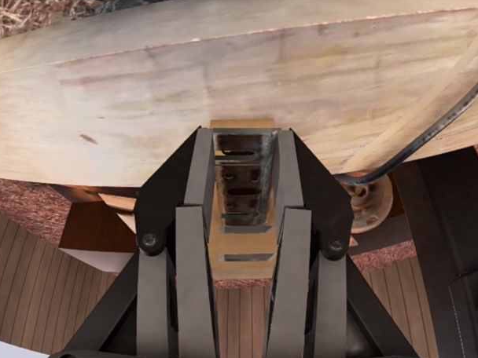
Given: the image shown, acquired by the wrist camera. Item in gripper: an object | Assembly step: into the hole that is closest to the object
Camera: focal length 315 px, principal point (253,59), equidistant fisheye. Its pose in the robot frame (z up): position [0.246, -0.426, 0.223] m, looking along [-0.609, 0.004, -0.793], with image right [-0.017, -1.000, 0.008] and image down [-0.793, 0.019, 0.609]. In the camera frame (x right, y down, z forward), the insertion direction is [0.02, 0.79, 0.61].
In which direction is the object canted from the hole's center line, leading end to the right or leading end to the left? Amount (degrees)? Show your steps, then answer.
Leading end at (244,224)
50 mm back along its center line: (246,176)
If it were straight, that would be at (240,182)
The difference has a component of 6.4 px to the right
At about 2.23 px/mm, that's 6.4 / 2.23 = 2.9 mm
Its back end leans asin(2.9 / 50) = 3° that way, so its leading end points to the left
=> left, 3 degrees
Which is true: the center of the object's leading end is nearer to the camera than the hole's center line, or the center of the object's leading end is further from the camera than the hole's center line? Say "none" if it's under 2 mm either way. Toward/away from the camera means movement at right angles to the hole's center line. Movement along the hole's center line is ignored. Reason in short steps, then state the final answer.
Leading end at (244,224), hole at (248,229)
Gap along the axis ≈ 1.3 mm
Pushed straight in, it lands at (245,225)
Its miss has a component of 4.9 px further from the camera
Scale that way ≈ 1.54 px/mm
Offset = 4.9 / 1.54 = 3.2 mm
=> further
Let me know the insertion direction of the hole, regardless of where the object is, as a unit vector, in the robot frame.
[-1.00, 0.00, 0.00]
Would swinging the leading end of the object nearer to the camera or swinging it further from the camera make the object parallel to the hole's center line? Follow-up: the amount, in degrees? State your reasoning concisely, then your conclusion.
If it were straight, the object would be seen about 23° from end-on
It's seen about 26° from end-on
Its back end leans 26 - 23 = 3° further from the camera, so its leading end points nearer to the camera
=> further, 3 degrees
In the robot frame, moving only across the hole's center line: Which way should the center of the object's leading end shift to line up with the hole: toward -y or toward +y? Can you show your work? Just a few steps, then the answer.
Move to the right ≈ 1.9 mm, along [0.00, -1.00, -0.08]
Move further from the camera ≈ -3.2 mm, along [0.00, 0.08, -1.00]
y: 1.9 × -1.0 + -3.2 × 0.08 = -2.2 mm
=> -y
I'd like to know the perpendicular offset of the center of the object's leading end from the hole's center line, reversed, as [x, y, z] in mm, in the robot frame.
[0.0, -2.2, 3.0]
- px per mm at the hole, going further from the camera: 1.6
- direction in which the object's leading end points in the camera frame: [-0.03, 0.83, 0.56]
